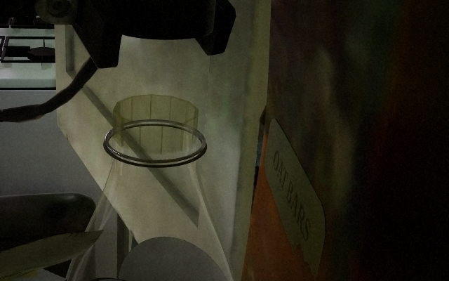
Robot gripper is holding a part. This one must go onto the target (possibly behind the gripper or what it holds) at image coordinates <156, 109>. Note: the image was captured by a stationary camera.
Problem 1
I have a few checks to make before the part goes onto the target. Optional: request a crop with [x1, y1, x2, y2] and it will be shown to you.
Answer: [40, 0, 260, 220]
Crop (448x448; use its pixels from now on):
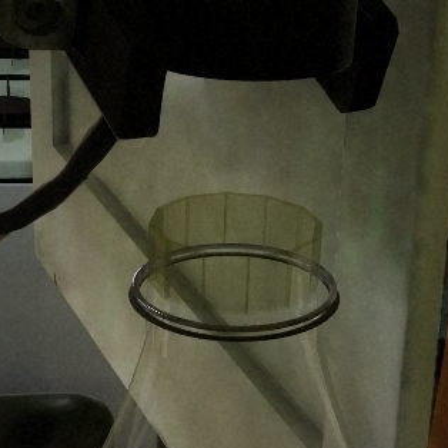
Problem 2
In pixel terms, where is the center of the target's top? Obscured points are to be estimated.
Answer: (236, 222)
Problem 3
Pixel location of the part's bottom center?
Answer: (249, 59)
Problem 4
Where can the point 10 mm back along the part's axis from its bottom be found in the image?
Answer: (251, 5)
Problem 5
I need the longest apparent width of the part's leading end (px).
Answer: 206
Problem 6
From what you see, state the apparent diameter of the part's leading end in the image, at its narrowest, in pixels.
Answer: 44
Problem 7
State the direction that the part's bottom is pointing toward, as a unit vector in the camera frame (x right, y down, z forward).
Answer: [-0.05, 0.93, 0.36]
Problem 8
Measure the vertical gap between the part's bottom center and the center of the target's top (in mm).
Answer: 30.2
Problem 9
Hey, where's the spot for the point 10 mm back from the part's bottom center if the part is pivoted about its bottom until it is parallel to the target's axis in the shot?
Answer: (251, 6)
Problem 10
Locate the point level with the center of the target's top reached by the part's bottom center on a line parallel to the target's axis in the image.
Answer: (245, 211)
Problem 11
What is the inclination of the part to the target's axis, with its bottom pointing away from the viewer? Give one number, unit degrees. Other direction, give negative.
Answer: -3.4
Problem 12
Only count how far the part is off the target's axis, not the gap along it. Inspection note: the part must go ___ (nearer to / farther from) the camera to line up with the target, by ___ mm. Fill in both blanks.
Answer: Nearer to, 6.0 mm
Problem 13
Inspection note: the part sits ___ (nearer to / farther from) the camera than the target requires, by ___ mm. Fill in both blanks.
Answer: Farther from, 6.0 mm
